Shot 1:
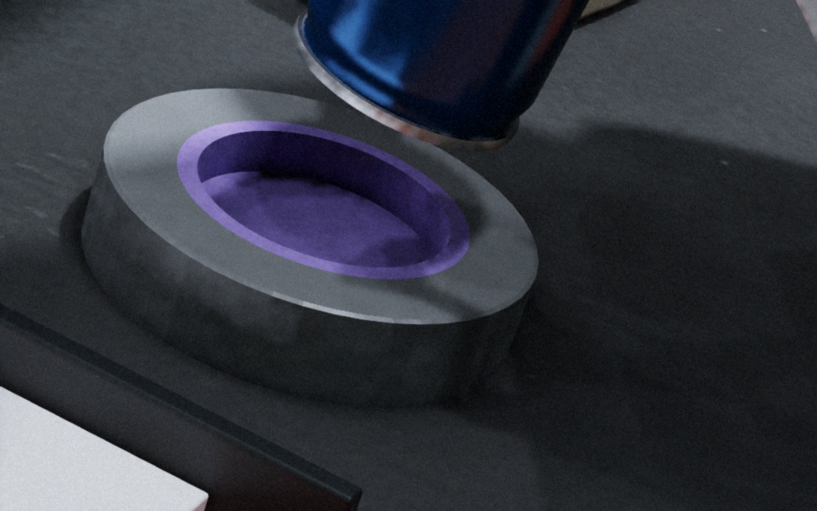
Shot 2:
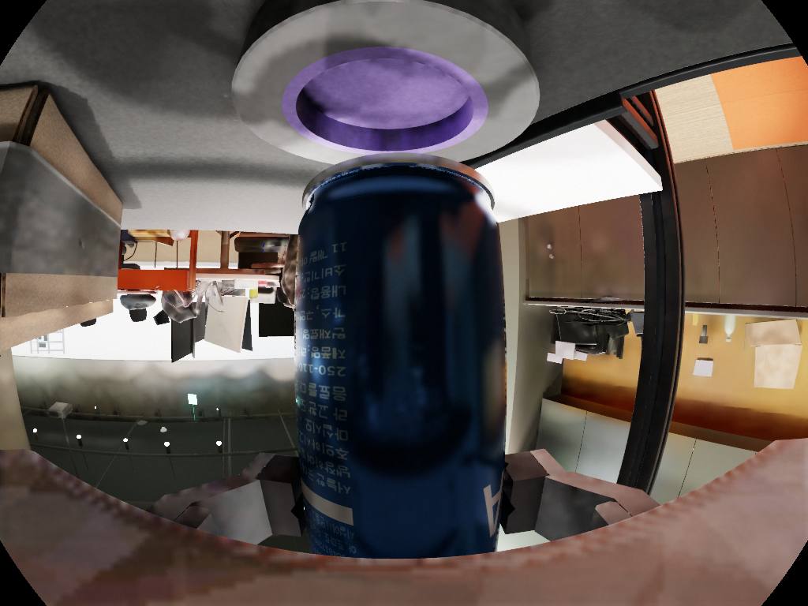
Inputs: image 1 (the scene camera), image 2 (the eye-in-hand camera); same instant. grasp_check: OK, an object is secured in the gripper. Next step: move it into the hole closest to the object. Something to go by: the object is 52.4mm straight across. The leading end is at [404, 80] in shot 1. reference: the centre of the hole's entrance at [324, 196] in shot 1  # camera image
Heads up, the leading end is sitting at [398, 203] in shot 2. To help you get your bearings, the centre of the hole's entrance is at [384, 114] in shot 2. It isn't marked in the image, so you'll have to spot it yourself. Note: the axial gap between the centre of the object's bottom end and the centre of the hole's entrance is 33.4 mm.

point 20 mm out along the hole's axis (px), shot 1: [350, 116]
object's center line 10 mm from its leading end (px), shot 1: [424, 41]
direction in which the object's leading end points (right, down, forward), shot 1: [-0.42, 0.79, 0.44]
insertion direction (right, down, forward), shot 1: [-0.29, 0.84, 0.45]
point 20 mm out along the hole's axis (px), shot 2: [382, 168]
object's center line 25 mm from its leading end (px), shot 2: [399, 293]
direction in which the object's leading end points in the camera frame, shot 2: [-0.01, -0.99, 0.12]
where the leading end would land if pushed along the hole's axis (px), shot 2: [400, 102]
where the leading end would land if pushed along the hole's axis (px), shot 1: [360, 215]
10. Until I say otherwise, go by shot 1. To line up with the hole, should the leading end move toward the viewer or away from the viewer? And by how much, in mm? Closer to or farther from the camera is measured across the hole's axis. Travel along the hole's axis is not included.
4 mm away
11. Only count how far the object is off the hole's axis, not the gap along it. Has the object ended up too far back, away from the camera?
No
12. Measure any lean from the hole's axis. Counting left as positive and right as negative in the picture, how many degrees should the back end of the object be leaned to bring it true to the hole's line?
8°
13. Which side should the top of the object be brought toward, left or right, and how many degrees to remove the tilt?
Left, 8°
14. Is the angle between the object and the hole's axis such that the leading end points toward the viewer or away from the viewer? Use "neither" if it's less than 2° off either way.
neither
